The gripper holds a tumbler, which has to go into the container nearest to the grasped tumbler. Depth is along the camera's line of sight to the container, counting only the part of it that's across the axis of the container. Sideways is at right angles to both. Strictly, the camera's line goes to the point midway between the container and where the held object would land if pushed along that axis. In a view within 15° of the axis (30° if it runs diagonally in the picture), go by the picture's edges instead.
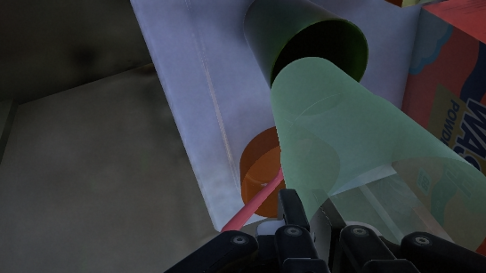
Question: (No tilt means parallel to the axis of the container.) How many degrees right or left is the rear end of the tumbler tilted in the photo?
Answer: 3° left.
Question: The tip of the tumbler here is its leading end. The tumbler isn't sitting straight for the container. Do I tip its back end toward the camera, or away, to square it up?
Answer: Away
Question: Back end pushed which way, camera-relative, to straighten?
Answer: Away from the camera.
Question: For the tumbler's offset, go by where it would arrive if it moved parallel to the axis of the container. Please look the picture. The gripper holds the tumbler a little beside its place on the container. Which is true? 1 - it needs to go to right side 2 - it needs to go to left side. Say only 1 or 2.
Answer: 1
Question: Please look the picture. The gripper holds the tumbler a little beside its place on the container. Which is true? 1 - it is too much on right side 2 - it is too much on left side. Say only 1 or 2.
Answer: 2
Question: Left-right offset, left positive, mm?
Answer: 16.8 mm
